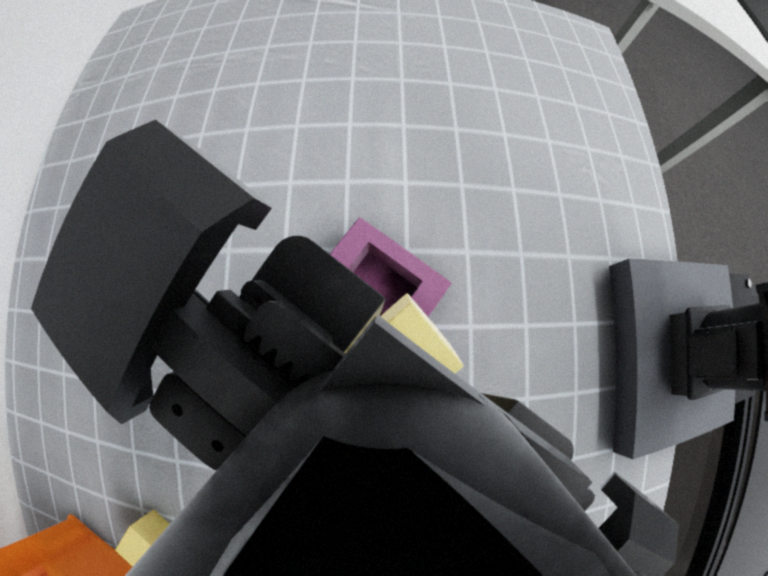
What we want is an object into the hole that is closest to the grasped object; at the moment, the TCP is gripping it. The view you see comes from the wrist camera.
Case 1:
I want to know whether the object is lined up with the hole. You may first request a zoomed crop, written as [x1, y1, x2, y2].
[250, 180, 570, 500]
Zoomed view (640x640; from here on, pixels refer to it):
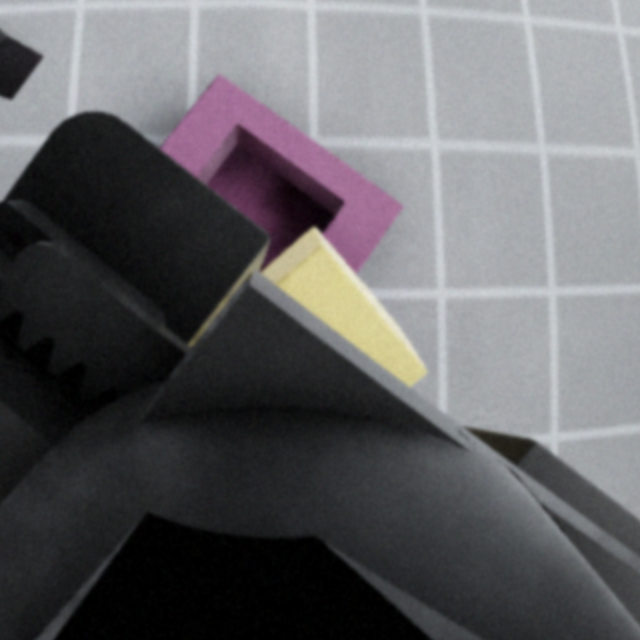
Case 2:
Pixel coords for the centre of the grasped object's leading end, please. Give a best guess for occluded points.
(305, 323)
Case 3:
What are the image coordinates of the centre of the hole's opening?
(250, 216)
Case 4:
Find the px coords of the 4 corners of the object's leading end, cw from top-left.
(206, 315), (314, 225), (403, 329), (295, 414)
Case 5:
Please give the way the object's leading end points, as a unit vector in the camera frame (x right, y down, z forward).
[0.03, -0.12, 0.99]
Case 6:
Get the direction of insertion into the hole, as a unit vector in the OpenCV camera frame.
[-0.04, 0.17, 0.98]
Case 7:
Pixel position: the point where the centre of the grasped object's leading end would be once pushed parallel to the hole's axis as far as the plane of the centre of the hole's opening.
(301, 323)
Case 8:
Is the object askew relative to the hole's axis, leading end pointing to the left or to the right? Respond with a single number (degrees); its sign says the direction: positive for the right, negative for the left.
4
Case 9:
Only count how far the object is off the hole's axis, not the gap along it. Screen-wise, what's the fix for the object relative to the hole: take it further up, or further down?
Take it further up on the screen.
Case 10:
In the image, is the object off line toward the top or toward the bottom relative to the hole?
Toward the bottom
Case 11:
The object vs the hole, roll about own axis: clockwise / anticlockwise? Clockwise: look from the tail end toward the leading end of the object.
clockwise
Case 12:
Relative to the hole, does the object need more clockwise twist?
No.
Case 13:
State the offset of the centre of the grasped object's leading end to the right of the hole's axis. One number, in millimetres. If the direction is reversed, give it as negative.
13.3
